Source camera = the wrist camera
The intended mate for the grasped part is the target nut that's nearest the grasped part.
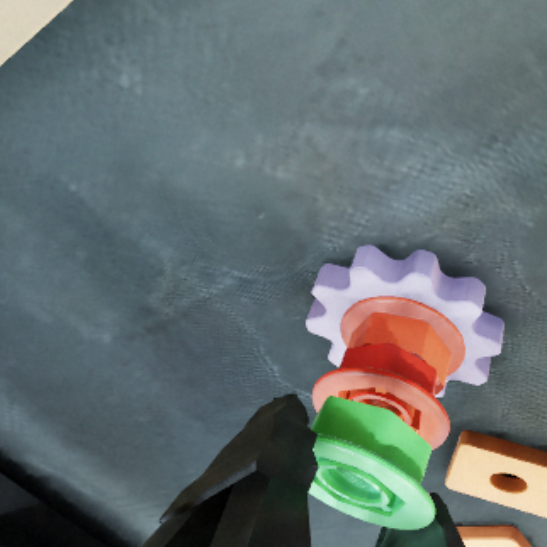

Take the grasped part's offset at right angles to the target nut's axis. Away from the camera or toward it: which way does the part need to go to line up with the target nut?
away
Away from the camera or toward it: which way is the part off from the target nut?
toward
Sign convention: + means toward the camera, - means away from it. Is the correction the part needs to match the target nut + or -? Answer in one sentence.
The correction is -.
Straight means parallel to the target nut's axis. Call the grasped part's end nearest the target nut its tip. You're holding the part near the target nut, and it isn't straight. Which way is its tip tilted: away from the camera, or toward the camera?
toward
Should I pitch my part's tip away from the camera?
Yes.
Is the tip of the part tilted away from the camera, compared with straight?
No
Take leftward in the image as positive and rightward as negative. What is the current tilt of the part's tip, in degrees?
-6°
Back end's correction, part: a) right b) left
a
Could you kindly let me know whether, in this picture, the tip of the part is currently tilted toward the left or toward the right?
The tip is tilted toward the right.
